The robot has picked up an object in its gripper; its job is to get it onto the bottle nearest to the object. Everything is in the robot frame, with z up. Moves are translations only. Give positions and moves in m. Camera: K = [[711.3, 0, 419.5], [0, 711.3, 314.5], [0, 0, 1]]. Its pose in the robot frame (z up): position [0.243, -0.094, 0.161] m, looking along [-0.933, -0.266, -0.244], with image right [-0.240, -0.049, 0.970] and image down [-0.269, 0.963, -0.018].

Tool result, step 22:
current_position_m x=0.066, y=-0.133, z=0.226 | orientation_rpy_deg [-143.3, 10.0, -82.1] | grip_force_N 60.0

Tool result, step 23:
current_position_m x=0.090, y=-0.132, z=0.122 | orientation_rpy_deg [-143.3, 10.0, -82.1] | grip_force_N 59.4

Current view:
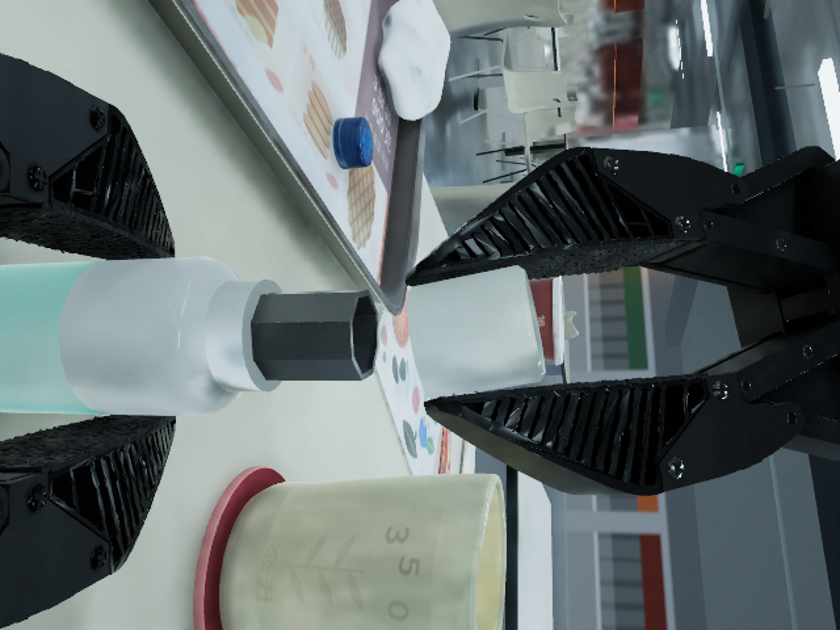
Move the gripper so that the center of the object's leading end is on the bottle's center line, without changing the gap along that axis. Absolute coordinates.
x=0.096, y=-0.133, z=0.122
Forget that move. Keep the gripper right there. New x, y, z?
x=0.090, y=-0.132, z=0.122
